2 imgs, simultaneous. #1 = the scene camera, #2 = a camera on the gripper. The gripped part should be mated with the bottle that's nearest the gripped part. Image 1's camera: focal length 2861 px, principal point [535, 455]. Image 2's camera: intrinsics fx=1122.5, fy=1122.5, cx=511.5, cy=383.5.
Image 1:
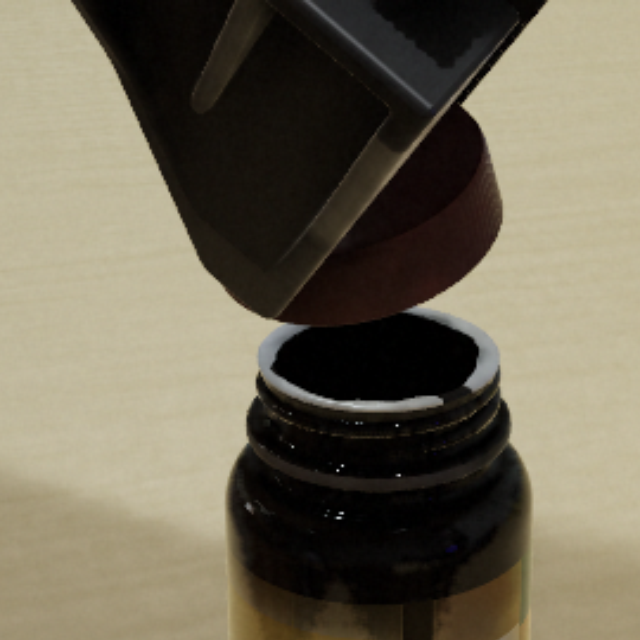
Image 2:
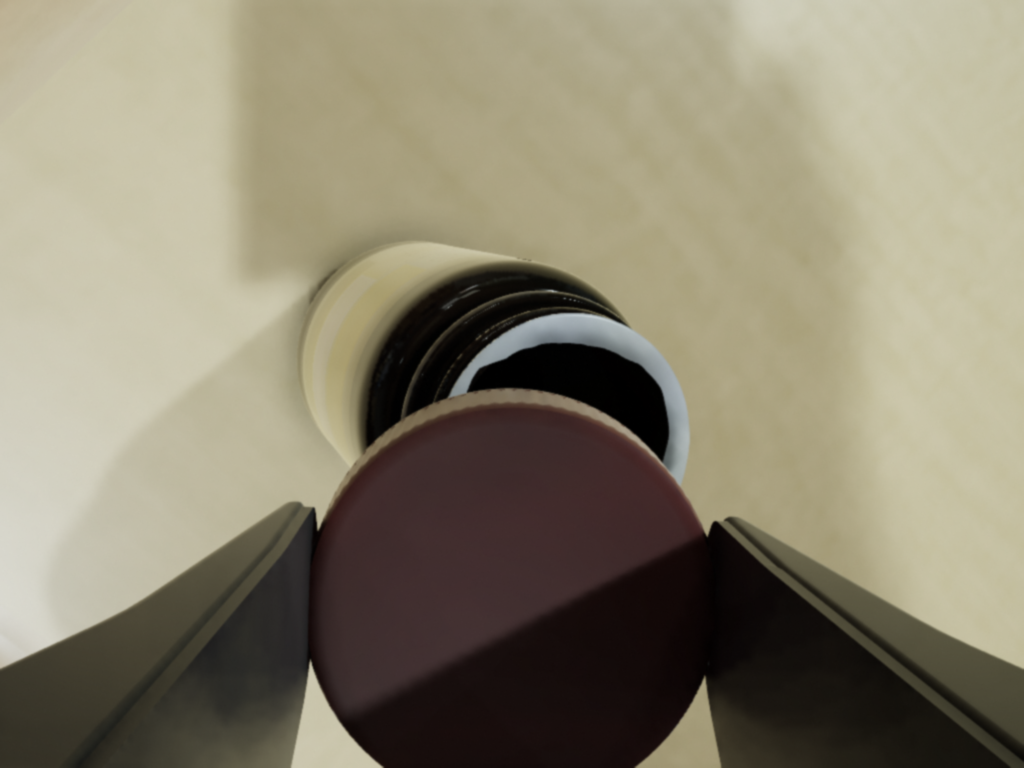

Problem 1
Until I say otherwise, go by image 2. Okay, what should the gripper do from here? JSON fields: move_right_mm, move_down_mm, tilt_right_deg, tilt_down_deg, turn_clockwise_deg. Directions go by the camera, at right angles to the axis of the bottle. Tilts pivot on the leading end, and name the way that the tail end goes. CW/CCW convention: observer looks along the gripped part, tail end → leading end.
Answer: {"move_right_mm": 17.6, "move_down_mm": -6.7, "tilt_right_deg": 16, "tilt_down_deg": 5, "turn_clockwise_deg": 0}

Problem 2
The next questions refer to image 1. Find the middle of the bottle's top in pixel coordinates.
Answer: [378, 353]

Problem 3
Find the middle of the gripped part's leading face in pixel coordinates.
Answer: [359, 234]

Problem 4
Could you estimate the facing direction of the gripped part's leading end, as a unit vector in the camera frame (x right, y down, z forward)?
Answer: [0.17, 0.75, 0.64]

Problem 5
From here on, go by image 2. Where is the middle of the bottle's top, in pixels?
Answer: [568, 449]

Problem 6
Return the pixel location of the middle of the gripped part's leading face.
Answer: [508, 580]

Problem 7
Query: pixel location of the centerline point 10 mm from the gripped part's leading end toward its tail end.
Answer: [512, 607]

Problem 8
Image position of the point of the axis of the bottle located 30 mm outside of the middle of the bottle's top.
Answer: [671, 510]

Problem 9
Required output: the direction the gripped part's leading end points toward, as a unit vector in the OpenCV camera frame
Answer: [-0.04, -0.09, 0.99]

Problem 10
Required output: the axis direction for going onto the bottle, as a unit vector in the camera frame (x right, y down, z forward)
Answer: [-0.32, -0.16, 0.93]

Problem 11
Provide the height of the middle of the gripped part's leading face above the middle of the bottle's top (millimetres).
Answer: 27

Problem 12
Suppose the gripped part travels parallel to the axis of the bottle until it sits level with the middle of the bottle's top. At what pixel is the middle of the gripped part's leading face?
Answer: [440, 510]

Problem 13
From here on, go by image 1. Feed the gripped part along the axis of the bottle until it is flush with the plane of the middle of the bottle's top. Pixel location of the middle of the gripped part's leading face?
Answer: [360, 410]
